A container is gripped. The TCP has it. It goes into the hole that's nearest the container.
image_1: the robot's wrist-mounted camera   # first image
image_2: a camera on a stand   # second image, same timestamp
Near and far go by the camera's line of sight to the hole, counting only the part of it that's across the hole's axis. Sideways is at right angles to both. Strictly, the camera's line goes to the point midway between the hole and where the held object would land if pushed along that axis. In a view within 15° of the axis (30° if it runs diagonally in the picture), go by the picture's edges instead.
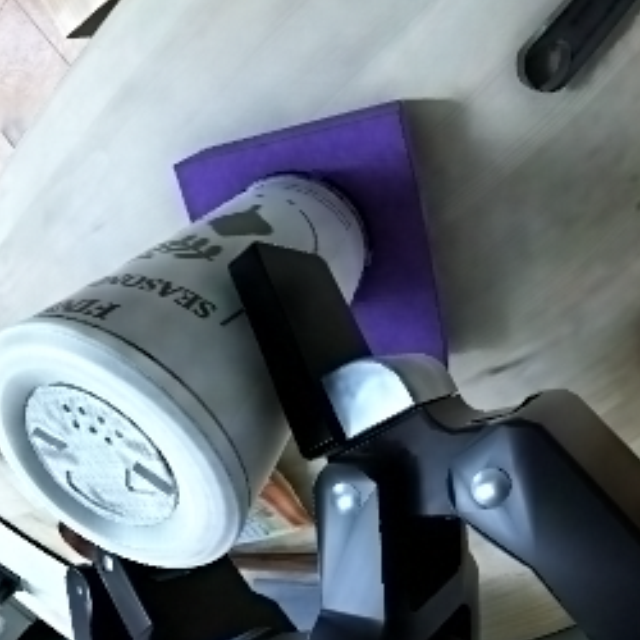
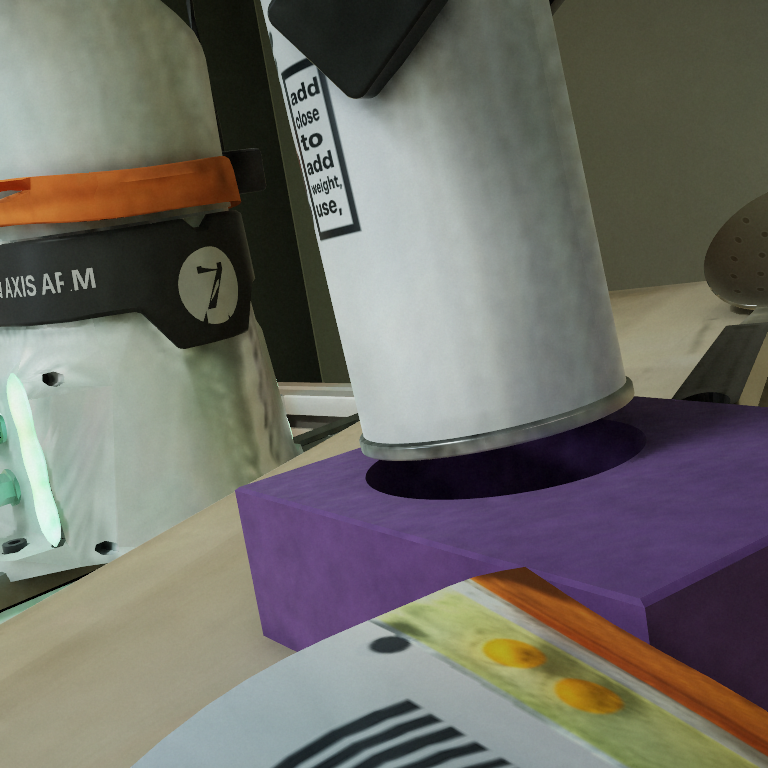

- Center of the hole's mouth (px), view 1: (297, 243)
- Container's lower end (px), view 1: (292, 248)
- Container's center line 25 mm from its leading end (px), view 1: (268, 276)
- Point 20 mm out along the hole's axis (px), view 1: (282, 267)
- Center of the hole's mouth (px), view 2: (503, 454)
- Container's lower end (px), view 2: (496, 420)
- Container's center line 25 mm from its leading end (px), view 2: (467, 289)
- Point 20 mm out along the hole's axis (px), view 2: (487, 349)
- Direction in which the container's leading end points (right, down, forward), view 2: [0.22, 0.97, 0.13]
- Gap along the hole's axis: 6.5 mm
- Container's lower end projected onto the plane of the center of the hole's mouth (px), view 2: (501, 453)
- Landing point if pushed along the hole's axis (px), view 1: (297, 241)

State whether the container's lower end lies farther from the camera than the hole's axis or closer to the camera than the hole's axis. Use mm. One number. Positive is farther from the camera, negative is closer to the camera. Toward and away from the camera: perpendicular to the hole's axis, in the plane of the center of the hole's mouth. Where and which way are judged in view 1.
-0.7

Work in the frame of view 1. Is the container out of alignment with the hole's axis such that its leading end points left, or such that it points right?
Right

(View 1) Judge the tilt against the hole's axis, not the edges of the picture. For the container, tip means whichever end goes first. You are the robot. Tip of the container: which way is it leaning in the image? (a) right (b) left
a

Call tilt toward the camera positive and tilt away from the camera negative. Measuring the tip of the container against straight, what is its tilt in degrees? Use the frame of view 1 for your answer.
-2.2°

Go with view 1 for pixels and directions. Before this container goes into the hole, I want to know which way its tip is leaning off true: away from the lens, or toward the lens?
Away from the lens

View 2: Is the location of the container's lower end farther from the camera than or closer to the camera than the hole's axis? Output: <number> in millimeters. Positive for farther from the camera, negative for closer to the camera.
0.7
